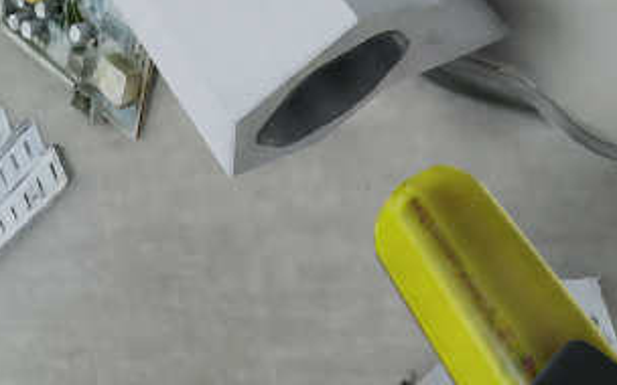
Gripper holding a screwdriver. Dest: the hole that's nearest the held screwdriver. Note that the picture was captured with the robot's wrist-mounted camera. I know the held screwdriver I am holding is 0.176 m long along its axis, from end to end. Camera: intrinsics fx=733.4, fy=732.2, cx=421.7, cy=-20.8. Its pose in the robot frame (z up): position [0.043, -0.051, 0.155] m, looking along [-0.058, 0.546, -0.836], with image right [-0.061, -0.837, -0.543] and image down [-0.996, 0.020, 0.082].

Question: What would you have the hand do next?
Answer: Swing the screwdriver's back end 14 degrees away from the viewer, pivoting on its leading end. Then guide it straight in.
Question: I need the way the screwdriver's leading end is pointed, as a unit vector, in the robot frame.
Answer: [0.61, 0.77, -0.19]
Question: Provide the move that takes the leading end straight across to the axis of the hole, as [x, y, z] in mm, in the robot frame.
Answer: [0.1, -0.2, -0.7]
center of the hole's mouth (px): (337, 90)
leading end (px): (407, 189)
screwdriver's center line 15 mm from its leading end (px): (467, 271)
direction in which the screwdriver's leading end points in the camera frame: [-0.58, -0.61, 0.54]
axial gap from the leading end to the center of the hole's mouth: 19.4 mm
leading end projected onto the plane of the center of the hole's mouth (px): (333, 92)
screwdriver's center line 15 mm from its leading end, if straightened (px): (469, 273)
